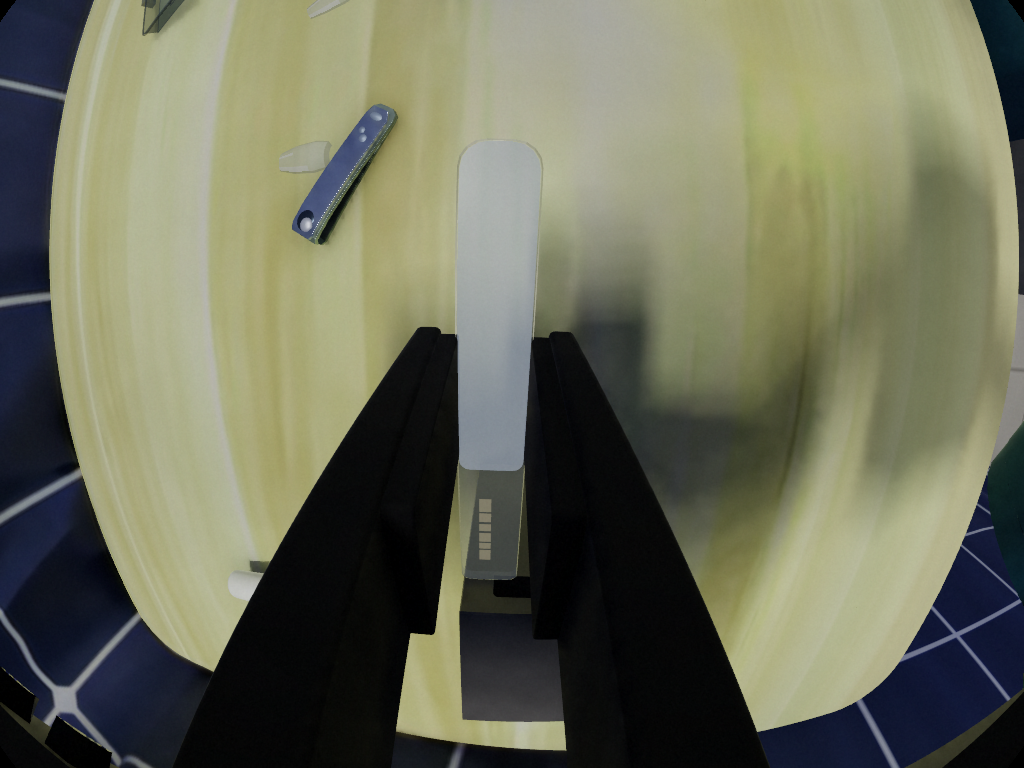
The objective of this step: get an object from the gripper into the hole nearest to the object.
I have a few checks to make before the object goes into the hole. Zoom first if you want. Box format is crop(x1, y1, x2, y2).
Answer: crop(370, 340, 660, 630)
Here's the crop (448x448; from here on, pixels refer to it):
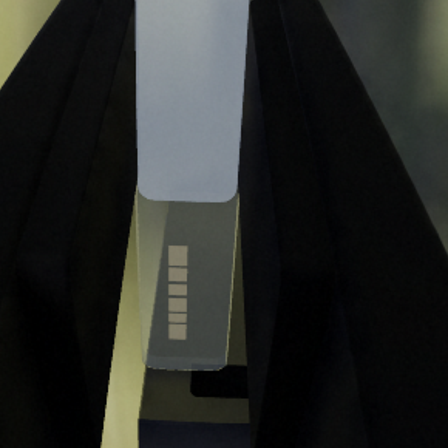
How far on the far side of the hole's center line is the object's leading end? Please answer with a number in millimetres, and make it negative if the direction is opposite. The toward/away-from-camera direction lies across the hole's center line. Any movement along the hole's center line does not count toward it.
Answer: 2
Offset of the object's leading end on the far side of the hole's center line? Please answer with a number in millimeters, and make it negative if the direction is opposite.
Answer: 2
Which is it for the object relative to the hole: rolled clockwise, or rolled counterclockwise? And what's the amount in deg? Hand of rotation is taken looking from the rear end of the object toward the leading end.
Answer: counterclockwise, 0.6°
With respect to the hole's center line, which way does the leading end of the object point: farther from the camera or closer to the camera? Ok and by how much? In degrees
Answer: farther, 11.0°
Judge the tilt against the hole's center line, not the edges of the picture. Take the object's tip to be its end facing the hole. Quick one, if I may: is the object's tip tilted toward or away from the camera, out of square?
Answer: Away
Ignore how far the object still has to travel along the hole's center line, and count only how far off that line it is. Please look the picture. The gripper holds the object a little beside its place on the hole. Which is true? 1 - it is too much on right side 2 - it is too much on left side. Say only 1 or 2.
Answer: 2
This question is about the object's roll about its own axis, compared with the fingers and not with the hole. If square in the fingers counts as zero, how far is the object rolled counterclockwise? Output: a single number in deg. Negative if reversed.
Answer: 0.0
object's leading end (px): (184, 364)
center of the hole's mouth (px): (249, 381)
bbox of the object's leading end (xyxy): [142, 355, 225, 372]
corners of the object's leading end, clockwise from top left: (144, 355), (225, 358), (225, 372), (142, 369)
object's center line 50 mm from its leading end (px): (190, 62)
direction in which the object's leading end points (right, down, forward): [-0.04, 0.91, 0.42]
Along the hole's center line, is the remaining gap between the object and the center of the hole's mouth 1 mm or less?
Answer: yes
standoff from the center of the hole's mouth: 1 mm
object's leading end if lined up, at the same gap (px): (250, 378)
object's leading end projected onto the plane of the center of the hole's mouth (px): (184, 367)
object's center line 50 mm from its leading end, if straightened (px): (198, 37)
